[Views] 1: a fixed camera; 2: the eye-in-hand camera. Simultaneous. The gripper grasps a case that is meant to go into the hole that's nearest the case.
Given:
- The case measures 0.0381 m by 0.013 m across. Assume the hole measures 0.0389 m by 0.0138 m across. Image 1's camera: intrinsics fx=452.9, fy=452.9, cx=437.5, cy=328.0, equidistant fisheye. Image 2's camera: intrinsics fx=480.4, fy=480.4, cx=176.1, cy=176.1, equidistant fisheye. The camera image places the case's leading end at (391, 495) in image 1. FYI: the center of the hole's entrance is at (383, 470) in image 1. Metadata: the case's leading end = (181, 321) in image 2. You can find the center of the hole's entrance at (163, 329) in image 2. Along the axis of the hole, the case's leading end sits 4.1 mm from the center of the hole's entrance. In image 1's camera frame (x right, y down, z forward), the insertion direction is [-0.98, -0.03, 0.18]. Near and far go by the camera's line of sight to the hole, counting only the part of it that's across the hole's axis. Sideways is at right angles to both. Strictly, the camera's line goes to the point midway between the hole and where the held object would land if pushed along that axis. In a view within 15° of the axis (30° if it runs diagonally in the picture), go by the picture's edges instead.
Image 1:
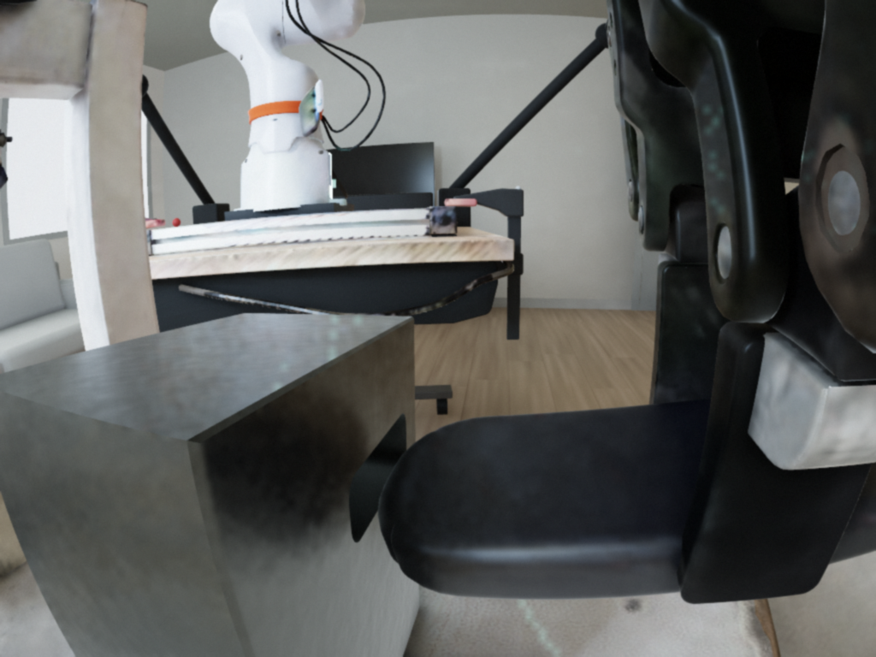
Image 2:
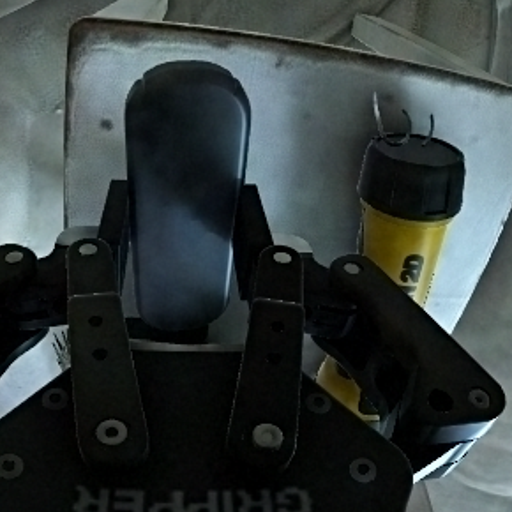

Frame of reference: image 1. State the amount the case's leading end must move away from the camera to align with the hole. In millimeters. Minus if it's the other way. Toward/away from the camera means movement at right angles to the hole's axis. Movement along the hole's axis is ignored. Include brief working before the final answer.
Image 1: leading end at (391, 495), hole at (383, 470)
Image 2: leading end at (181, 321), hole at (163, 329)
Let g be the gap along the axis, d the offset away from image 1's camera, and s the offset downward in image 1
s ≈ 4.9 mm
In image 1 it looks 2.1 mm out along the axis: 0.96 g + 0.27 d - 0.01 s = 2.1
In image 2 it looks 8.2 mm across the axis (right is positive): -0.73 d + 0.69 s = 8.2
Solving: g = 4.1 mm, d = -6.6 mm
=> 6.6

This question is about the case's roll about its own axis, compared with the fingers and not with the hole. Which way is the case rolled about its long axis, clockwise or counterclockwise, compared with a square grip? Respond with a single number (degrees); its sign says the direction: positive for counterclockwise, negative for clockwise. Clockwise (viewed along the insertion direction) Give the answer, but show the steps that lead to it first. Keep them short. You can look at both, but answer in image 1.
Across its leading end, its midline runs from (383, 473) to (399, 516)
Square in the fingers, that would run from (385, 471) to (398, 518)
So it's rolled about 7° counterclockwise
=> 7

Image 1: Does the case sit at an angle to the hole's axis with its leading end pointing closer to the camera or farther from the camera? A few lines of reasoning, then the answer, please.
If it were straight, the case would be seen about 75° from end-on
It's seen about 66° from end-on
Its tail end leans 75 - 66 = 9° closer to the camera, so its leading end points farther from the camera
=> Farther

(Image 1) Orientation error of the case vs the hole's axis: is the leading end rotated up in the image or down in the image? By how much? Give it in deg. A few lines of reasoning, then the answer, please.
Leading end at (391, 495)
50 mm back along its center line: (670, 487)
If it were straight, that would be at (659, 507)
The difference has a component of 19.3 px up in the image
At about 5.58 px/mm, that's 19.3 / 5.58 = 3.5 mm
Its tail end leans asin(3.5 / 50) = 4° that way, so its leading end points down in the image
=> Down, 4 degrees

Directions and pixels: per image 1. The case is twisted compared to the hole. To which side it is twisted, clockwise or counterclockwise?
Counterclockwise

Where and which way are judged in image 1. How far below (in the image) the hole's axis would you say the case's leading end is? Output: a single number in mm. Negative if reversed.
4.9
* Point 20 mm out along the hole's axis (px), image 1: (481, 478)
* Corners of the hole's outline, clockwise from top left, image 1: (405, 408), (406, 460), (353, 551), (347, 483)
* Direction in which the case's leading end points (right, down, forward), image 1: [-0.95, 0.09, 0.30]
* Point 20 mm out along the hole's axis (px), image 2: (158, 293)
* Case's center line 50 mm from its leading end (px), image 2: (184, 233)
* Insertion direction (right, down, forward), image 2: [0.07, 0.90, 0.43]
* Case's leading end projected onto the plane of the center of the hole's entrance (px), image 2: (182, 328)
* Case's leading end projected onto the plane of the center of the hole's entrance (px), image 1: (371, 493)
